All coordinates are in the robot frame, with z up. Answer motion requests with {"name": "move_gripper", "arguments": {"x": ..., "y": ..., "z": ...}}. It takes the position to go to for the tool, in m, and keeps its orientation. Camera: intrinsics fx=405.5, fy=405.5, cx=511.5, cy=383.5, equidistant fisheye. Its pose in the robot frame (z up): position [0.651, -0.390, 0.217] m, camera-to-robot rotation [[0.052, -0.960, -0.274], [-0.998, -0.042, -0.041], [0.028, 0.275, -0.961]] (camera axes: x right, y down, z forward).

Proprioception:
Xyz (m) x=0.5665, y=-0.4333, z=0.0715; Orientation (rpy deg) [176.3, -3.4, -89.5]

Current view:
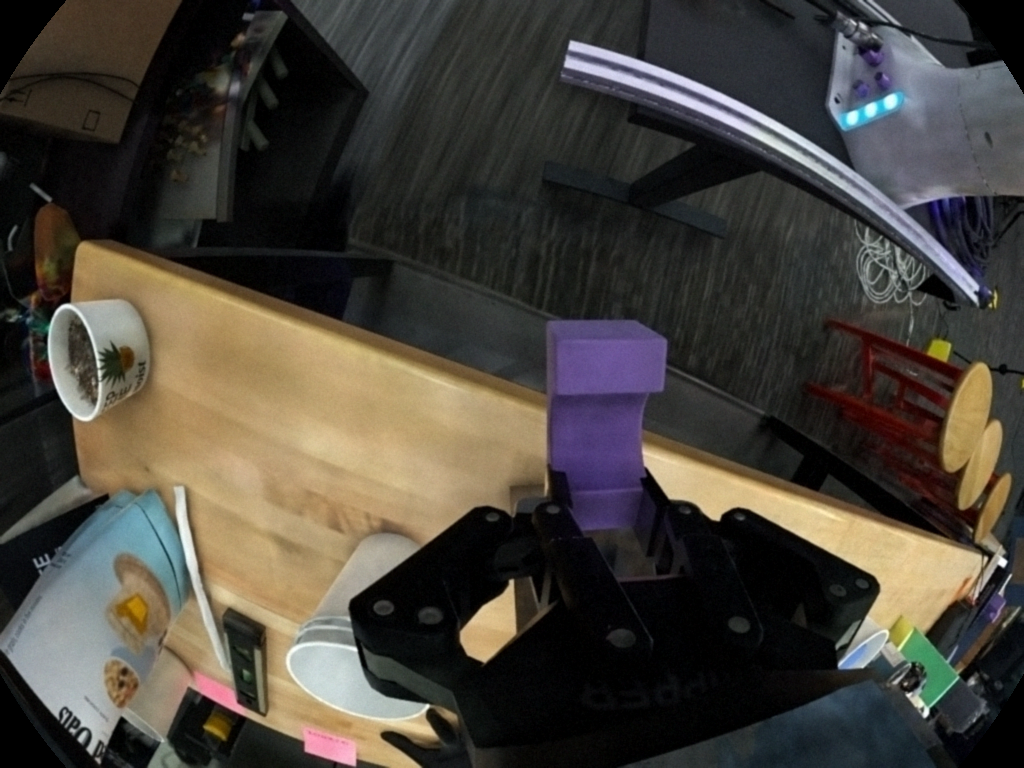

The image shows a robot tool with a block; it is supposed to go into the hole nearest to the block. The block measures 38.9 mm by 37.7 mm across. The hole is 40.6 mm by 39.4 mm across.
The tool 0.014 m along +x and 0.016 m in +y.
{"name": "move_gripper", "arguments": {"x": 0.5805, "y": -0.4173, "z": 0.0715}}
